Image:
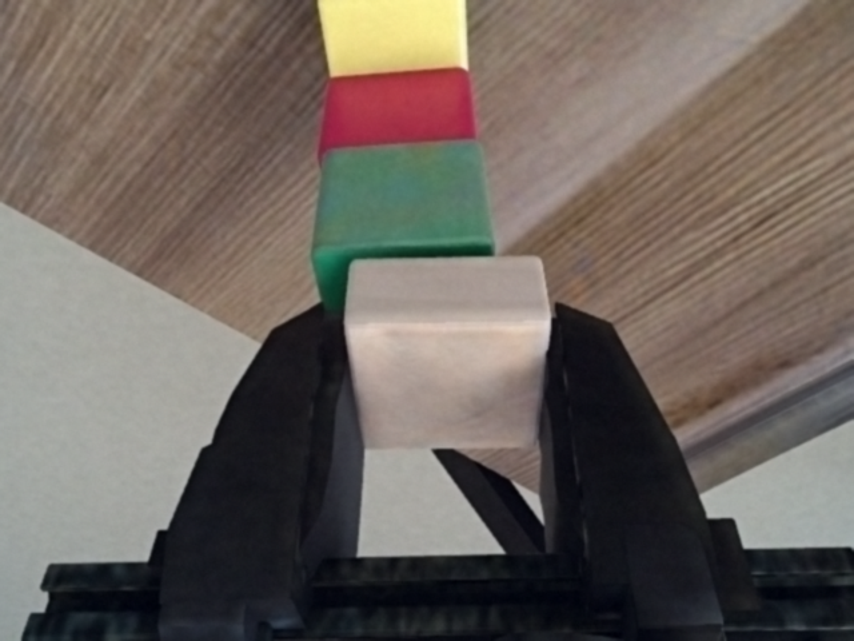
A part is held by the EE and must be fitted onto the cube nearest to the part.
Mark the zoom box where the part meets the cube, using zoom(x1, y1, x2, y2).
zoom(320, 90, 730, 500)
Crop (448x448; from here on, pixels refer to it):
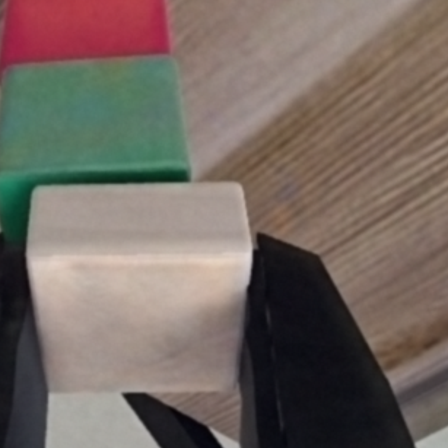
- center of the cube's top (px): (96, 244)
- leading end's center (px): (138, 255)
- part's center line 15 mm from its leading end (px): (139, 331)
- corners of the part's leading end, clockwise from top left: (32, 179), (241, 175), (228, 318), (50, 321)
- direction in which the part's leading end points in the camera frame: [0.01, -0.71, 0.71]
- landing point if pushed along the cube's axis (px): (137, 241)
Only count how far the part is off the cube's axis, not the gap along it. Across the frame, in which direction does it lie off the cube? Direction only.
right
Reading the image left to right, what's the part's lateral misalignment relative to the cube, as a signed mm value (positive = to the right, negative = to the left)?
+6.3 mm
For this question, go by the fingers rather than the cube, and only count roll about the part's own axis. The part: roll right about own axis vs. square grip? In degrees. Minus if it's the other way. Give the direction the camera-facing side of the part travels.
1.4
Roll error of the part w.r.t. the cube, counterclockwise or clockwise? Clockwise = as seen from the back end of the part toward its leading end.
clockwise
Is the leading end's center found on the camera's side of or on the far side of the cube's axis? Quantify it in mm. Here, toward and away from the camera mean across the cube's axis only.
camera's side, 0.5 mm
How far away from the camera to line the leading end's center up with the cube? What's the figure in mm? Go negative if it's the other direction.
0.5
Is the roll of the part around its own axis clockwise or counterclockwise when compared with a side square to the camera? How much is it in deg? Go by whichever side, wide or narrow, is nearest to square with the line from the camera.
0.0°
